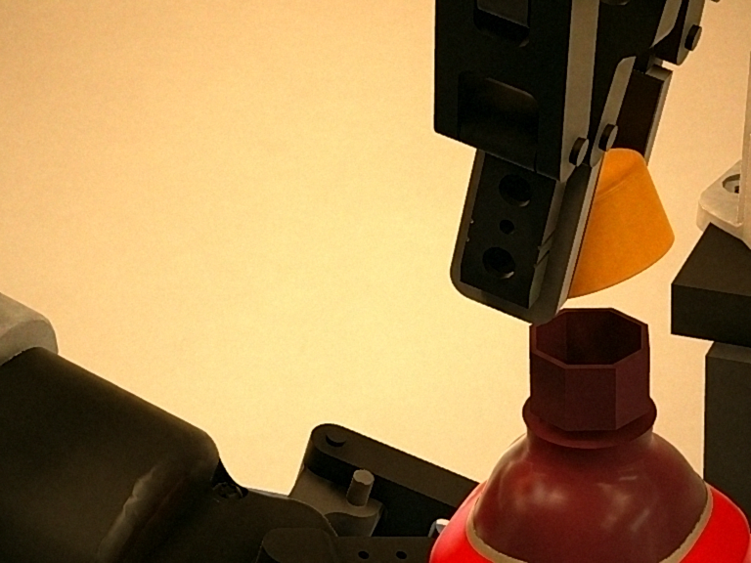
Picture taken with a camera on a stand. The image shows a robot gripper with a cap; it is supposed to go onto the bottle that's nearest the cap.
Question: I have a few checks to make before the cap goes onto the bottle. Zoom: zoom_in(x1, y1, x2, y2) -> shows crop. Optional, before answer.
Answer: zoom_in(420, 150, 720, 450)
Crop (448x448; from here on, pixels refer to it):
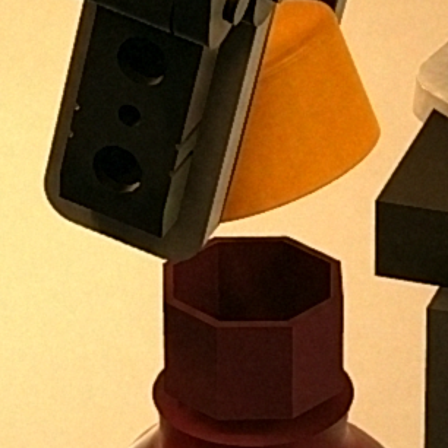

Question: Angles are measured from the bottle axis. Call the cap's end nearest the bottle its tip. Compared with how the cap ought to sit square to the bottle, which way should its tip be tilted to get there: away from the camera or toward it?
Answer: Away from the camera

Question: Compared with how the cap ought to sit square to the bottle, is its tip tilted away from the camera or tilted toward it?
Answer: Toward it

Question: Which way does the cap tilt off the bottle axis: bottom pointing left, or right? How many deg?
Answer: 19.8° right

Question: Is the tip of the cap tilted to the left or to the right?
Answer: The tip is tilted to the right.
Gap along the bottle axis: 17 mm

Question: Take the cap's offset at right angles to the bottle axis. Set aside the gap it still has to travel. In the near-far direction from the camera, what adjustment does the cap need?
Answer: Move it farther from the camera.
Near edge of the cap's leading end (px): [263, 214]
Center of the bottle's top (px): [252, 280]
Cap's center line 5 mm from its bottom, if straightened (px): [269, 136]
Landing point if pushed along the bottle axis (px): [269, 284]
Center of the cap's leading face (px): [269, 171]
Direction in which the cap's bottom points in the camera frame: [0.37, 0.88, 0.30]
